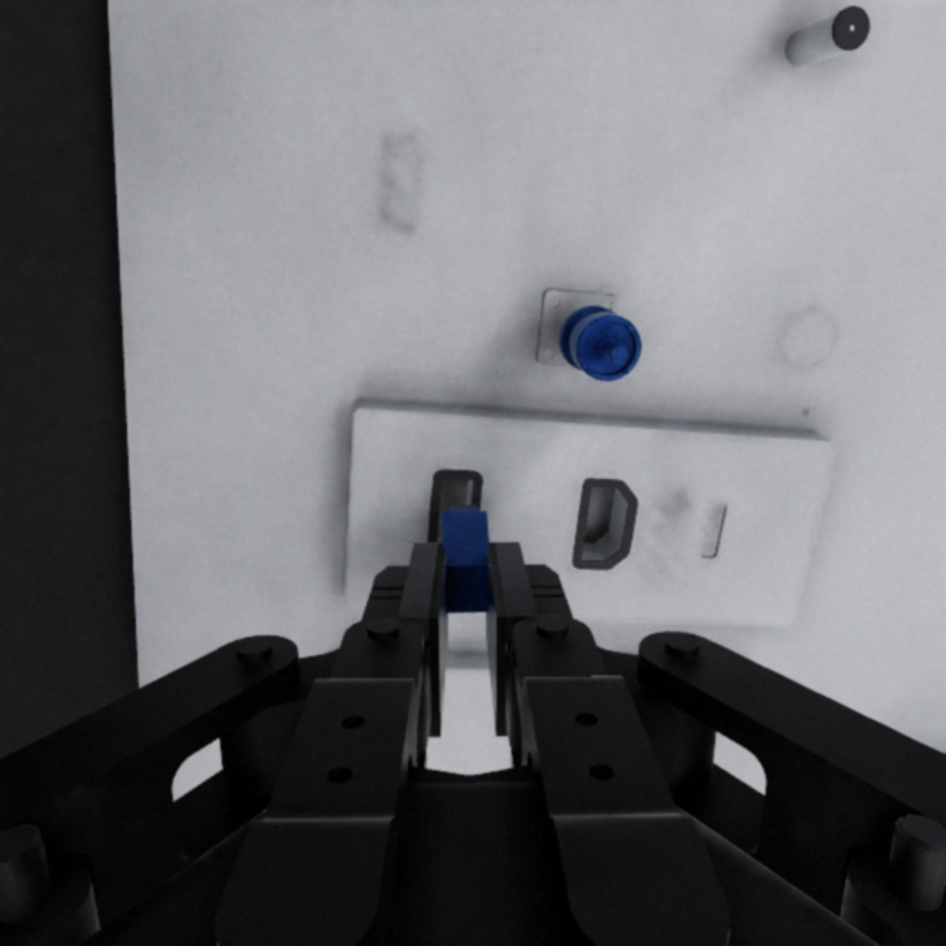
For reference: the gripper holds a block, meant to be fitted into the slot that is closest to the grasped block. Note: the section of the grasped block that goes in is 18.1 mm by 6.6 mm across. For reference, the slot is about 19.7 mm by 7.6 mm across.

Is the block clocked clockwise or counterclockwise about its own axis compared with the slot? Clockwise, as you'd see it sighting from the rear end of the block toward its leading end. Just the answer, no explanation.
Counterclockwise
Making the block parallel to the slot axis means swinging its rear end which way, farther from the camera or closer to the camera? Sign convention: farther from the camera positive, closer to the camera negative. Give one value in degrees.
4
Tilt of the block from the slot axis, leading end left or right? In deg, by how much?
Right, 3°
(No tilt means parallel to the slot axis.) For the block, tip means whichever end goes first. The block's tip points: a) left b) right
b
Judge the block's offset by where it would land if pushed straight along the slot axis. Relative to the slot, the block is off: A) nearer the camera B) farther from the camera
B
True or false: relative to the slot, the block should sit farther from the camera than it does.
False
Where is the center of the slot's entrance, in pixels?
x=454, y=518
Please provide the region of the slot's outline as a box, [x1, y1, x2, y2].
[435, 478, 474, 557]
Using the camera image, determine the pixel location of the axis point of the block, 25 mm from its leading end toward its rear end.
x=466, y=585
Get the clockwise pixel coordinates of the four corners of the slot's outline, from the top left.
x=441, y=478, x=474, y=479, x=466, y=557, x=435, y=555
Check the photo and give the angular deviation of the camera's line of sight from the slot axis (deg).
21°
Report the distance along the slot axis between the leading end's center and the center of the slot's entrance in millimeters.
8 mm
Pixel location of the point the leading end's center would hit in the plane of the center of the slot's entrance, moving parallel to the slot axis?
x=460, y=529
